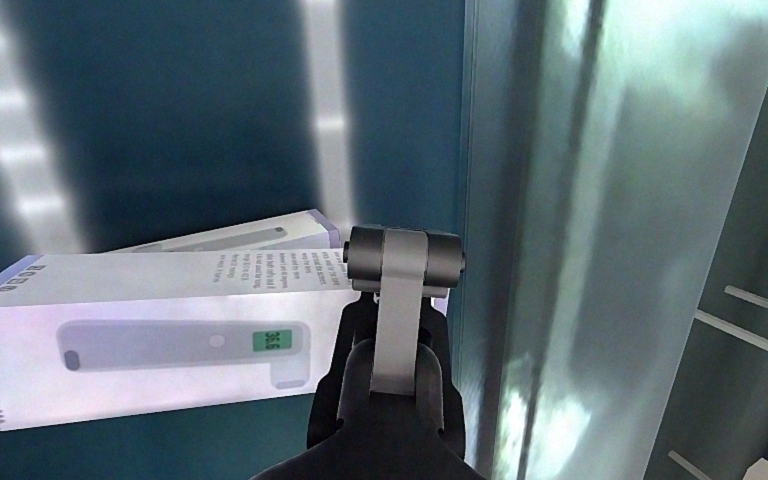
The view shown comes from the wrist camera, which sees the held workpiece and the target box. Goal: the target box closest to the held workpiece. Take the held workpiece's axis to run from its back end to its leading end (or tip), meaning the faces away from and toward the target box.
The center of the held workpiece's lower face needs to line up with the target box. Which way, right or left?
Left
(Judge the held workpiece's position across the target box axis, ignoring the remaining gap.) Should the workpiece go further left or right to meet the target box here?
left
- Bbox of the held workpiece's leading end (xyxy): [24, 246, 413, 353]
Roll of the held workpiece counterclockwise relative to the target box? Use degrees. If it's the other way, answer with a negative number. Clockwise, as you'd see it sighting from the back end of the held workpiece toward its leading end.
-10
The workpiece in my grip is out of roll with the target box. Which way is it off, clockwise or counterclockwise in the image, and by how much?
Clockwise, by 10°.
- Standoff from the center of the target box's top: 26.9 mm
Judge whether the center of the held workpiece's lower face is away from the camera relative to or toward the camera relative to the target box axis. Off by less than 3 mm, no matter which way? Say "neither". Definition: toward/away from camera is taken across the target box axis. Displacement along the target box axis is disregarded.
Toward
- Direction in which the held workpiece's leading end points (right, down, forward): [-0.27, -0.32, 0.91]
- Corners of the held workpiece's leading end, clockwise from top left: x=24, y=255, x=413, y=246, x=405, y=324, x=46, y=353
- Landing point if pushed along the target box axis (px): x=239, y=273
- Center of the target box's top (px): x=194, y=304
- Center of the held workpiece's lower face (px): x=246, y=295
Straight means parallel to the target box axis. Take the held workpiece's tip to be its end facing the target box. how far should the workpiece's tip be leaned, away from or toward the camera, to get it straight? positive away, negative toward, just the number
-2°
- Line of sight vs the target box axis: 28 deg
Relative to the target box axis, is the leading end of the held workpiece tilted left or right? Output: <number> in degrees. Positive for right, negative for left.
+10
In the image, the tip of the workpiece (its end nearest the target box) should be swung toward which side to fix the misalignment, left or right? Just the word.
left
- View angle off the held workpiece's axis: 26 deg
